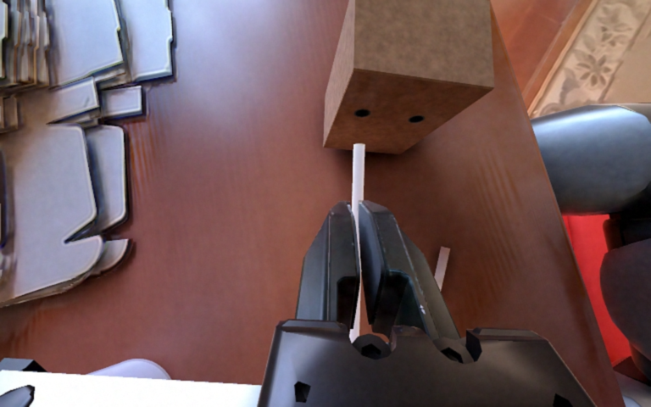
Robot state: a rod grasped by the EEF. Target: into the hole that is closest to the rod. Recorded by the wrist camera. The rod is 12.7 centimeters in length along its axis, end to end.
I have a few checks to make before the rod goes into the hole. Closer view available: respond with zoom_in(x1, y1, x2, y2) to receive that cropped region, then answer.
zoom_in(280, 70, 430, 220)
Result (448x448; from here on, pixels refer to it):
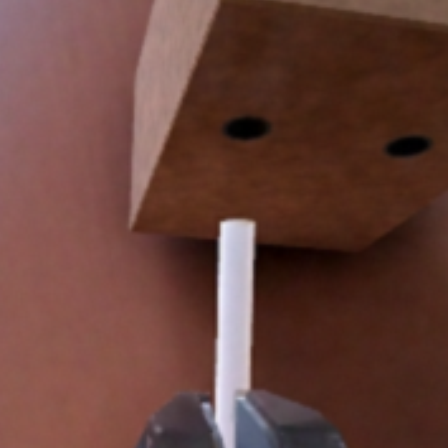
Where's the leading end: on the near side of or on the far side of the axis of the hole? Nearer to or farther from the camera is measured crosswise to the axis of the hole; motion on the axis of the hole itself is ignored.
far side
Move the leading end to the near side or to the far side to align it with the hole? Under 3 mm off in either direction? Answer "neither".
near side
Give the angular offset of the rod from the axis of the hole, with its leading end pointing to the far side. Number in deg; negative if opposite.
-12
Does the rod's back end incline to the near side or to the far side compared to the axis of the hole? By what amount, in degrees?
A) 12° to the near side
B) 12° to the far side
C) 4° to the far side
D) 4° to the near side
B
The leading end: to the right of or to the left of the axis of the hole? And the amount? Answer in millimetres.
1.1 mm left
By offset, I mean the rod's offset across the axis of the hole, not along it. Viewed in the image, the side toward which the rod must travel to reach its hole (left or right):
Right
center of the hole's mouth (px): (246, 128)
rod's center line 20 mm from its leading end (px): (234, 354)
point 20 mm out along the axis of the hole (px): (244, 260)
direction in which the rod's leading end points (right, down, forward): [0.01, -1.00, -0.09]
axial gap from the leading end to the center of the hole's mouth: 12.5 mm
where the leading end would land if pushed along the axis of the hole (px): (238, 144)
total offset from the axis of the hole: 4.9 mm
